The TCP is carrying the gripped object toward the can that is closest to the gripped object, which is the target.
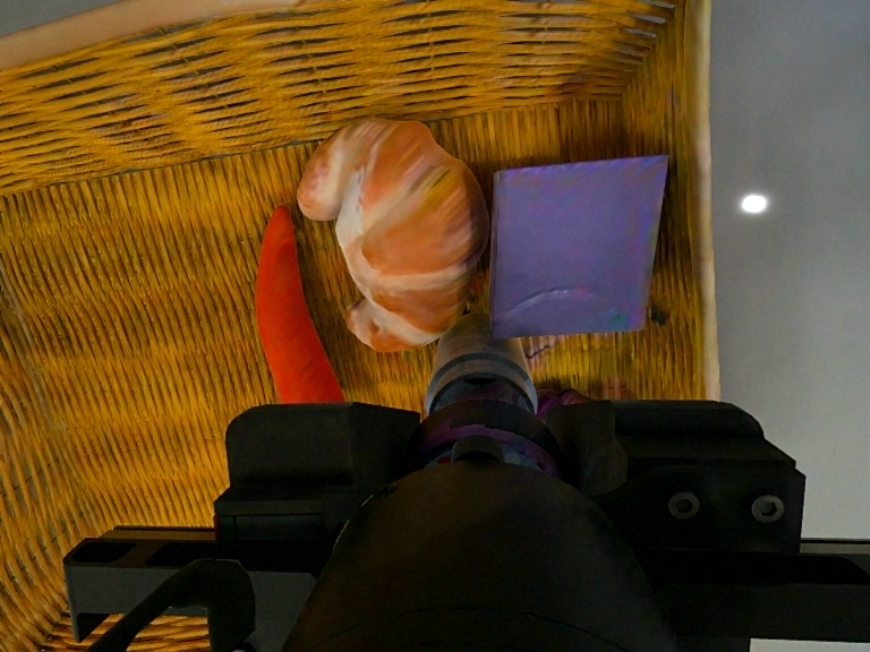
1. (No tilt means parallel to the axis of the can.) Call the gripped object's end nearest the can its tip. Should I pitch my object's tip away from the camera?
Yes.
